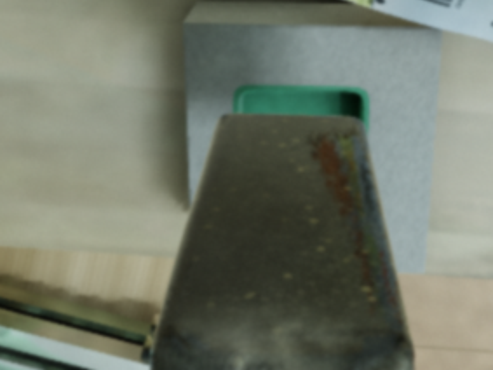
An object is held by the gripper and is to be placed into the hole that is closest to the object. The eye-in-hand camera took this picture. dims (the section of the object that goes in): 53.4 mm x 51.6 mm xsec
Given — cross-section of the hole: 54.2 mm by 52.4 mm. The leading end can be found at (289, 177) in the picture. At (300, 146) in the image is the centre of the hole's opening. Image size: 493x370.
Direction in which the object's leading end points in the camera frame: [0.00, -0.28, 0.96]
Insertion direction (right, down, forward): [0.02, -0.28, 0.96]
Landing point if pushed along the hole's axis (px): (293, 120)
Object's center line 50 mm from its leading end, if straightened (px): (283, 259)

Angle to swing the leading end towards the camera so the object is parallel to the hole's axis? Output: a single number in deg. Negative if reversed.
0

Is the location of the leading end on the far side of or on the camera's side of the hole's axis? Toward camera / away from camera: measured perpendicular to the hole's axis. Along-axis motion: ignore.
Camera's side

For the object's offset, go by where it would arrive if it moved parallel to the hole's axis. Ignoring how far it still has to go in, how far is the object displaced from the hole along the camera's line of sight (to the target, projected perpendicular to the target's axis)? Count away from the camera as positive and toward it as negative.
-12.1 mm
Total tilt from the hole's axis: 1°
